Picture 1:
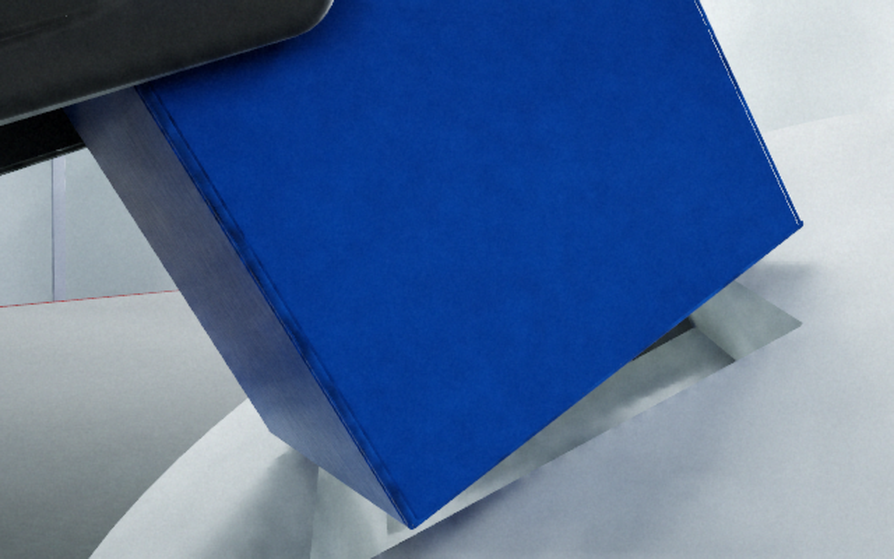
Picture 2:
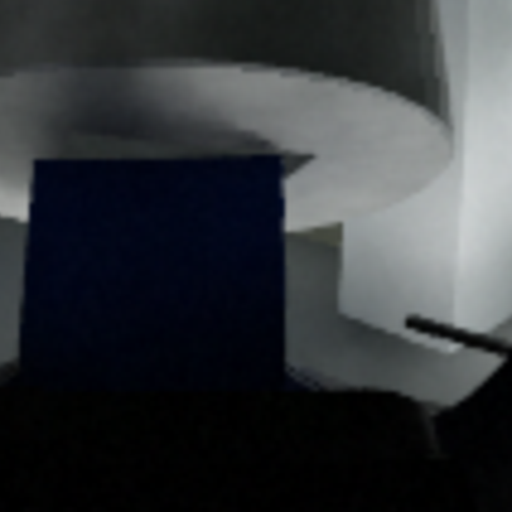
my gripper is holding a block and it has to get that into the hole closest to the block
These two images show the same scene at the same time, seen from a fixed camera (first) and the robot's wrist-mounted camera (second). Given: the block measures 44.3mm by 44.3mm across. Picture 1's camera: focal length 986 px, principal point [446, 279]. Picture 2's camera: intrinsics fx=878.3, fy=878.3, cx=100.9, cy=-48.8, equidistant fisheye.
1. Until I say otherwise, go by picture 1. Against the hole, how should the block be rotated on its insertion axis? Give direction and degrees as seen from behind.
Clockwise 22°
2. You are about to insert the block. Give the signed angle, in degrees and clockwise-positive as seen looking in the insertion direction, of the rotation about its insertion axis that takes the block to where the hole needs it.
+22°
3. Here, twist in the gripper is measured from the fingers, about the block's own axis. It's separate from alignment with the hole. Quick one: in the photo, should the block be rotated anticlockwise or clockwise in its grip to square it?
It should be rotated clockwise in its grip.
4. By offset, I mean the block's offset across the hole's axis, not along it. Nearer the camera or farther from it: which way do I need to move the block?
Nearer the camera.
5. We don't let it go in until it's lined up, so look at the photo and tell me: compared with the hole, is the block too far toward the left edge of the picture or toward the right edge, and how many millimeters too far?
Toward the right edge, 0.7 mm
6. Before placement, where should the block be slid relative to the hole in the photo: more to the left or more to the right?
It should be slid more to the left.
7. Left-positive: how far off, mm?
-0.7 mm
